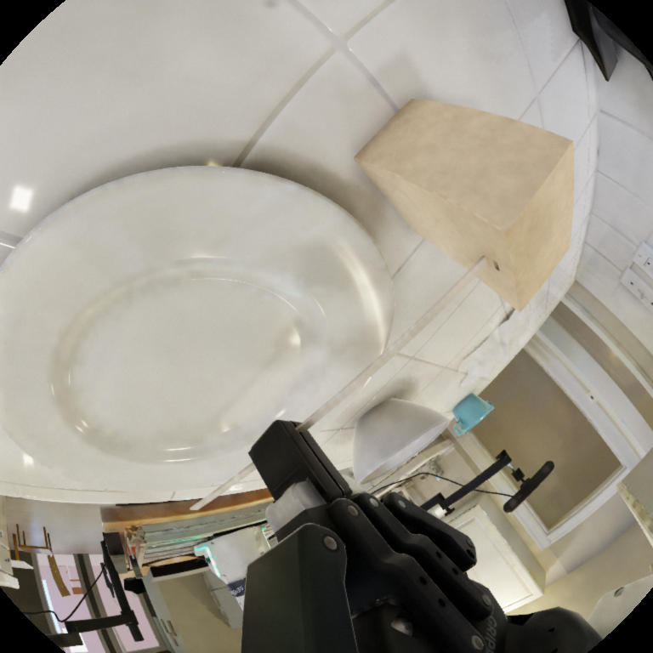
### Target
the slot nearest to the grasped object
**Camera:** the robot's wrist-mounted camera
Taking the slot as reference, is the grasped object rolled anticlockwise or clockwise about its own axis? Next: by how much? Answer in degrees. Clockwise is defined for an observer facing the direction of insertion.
Hard to tell from this view: somewhere between 18° clockwise and 11° anticlockwise. I'd look again from closer, or from another side.
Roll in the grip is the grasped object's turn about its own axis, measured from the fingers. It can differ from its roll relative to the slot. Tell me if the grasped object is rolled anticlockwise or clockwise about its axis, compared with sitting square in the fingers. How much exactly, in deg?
Hard to tell from this view: probably between 9° clockwise and 20° anticlockwise. A closer look or another angle would help.
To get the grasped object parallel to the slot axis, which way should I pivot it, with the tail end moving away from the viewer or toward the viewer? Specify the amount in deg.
Away, 5°
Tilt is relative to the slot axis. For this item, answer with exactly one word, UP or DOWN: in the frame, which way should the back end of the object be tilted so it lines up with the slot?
DOWN
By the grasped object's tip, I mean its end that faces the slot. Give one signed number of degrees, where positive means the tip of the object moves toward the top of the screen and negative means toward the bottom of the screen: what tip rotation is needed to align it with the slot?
3
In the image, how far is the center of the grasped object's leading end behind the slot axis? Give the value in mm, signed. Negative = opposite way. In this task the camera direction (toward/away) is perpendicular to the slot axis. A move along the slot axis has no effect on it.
+2
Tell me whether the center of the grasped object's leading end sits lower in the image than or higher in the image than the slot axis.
Higher
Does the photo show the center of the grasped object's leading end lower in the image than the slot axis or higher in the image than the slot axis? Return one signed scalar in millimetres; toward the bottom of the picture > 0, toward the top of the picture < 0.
-4
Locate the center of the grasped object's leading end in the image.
(485, 260)
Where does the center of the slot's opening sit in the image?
(496, 265)
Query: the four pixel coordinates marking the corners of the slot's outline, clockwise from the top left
(492, 259), (497, 262), (499, 271), (495, 268)
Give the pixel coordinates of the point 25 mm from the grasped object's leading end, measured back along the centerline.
(435, 310)
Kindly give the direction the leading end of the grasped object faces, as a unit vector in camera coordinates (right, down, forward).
[0.70, -0.68, -0.21]
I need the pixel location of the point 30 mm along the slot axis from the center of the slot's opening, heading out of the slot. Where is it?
(437, 331)
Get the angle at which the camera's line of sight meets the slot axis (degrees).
74°
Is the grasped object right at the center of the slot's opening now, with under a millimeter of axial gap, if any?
Yes
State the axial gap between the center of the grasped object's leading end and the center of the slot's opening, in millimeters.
1 mm
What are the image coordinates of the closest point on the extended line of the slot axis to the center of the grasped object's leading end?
(494, 267)
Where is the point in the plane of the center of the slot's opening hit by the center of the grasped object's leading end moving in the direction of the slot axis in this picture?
(486, 258)
